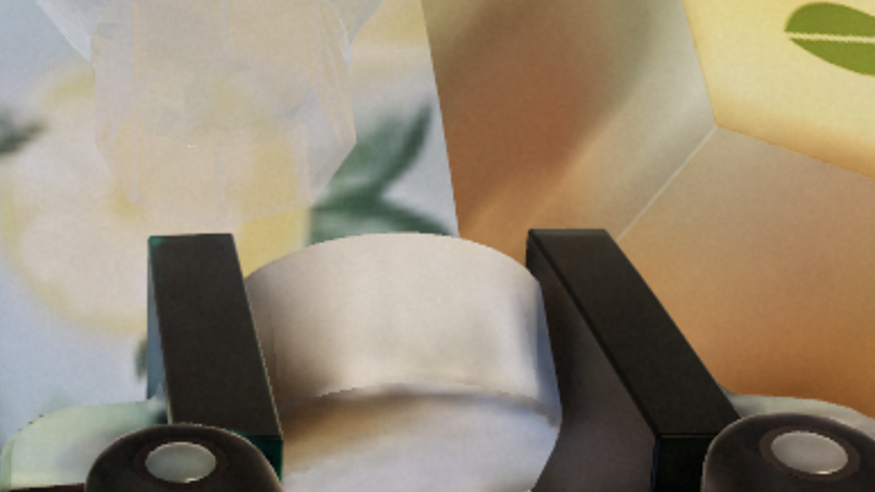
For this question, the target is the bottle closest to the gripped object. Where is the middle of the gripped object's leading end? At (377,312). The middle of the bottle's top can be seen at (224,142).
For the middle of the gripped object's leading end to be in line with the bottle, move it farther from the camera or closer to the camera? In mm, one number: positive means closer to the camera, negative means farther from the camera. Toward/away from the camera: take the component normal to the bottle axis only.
6.7
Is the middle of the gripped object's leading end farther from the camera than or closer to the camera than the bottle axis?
farther
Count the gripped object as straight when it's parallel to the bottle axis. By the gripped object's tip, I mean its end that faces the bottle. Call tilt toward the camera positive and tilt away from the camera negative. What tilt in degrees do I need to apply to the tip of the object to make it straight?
-10°
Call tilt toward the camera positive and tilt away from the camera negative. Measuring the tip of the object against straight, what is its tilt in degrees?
+10°
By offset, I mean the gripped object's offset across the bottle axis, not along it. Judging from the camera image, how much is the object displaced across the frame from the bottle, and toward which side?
11.8 mm toward the right
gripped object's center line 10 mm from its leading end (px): (390,419)
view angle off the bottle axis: 46°
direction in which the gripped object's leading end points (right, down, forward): [-0.01, -0.81, 0.58]
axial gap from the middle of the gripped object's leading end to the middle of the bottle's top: 15.1 mm
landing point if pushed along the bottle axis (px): (361,182)
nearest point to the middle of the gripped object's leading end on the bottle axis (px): (231,272)
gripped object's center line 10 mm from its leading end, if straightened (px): (388,407)
